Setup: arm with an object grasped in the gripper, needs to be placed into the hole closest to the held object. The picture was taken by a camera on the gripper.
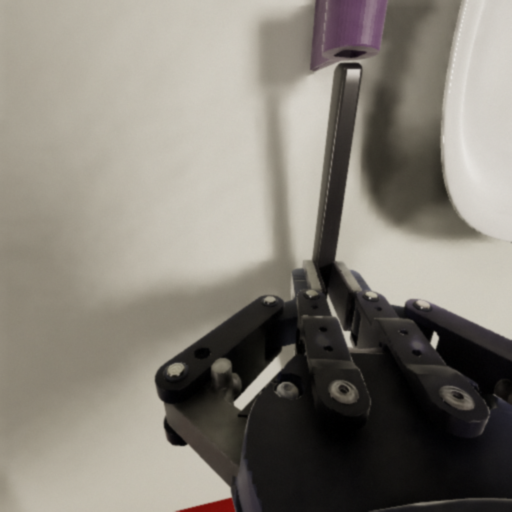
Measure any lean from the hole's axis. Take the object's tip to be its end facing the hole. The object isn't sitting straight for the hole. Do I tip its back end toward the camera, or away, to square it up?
Toward
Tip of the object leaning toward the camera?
Yes
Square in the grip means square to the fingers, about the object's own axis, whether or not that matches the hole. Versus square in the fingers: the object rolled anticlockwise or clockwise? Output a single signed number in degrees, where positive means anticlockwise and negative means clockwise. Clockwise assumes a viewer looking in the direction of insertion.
-14.8
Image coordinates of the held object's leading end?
(349, 62)
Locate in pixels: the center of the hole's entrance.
(349, 54)
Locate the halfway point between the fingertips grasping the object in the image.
(322, 276)
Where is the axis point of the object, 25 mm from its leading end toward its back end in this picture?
(339, 130)
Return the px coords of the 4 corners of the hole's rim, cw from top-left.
(331, 56), (344, 49), (369, 51), (354, 58)
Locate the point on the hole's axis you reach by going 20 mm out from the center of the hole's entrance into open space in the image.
(342, 109)
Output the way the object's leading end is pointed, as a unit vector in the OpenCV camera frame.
[-0.01, -0.85, -0.52]
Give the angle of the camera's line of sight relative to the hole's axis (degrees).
77.7
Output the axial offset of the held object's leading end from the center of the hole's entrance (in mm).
3.4
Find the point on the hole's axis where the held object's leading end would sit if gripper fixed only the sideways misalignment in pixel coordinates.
(348, 64)
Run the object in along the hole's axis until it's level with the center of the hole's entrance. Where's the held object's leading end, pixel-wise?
(350, 52)
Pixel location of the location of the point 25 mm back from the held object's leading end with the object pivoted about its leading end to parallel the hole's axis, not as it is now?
(340, 131)
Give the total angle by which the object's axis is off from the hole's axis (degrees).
8.2
